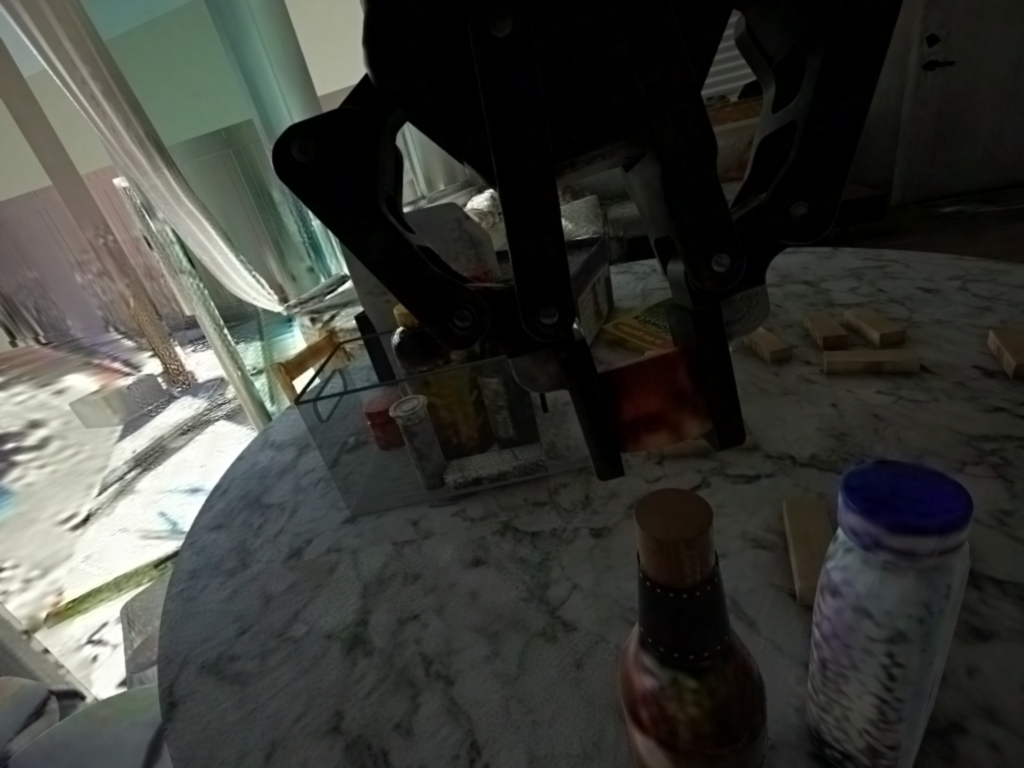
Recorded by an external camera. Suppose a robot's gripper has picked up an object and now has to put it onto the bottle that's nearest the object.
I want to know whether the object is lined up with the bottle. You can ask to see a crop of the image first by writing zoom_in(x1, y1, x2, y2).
zoom_in(540, 270, 860, 590)
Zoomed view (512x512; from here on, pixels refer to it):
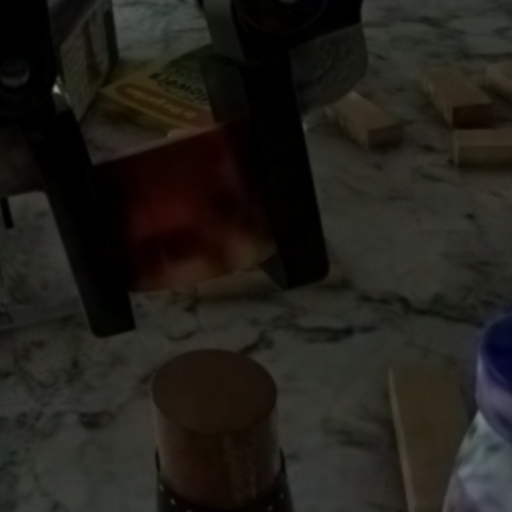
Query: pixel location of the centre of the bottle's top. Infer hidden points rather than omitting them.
[211, 388]
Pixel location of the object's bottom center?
[196, 265]
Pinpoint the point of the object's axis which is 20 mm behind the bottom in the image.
[158, 146]
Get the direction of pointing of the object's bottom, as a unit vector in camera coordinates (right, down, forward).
[0.30, 0.95, 0.02]
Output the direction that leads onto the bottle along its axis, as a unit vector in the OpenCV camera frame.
[0.22, 0.87, 0.43]
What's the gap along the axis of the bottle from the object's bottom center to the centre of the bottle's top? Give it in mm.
26.0 mm
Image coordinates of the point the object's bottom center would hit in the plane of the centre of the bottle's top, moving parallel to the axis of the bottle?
[208, 388]
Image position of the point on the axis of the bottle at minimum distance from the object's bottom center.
[199, 264]
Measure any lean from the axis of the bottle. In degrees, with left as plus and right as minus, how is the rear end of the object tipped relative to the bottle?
+11°
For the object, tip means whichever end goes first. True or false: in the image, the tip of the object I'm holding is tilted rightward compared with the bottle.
True
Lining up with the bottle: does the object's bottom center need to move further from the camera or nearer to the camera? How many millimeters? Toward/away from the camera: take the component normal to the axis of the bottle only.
Further, 0.2 mm
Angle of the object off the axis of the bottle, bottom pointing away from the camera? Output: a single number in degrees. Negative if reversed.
-23
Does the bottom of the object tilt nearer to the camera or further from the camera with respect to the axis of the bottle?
Nearer
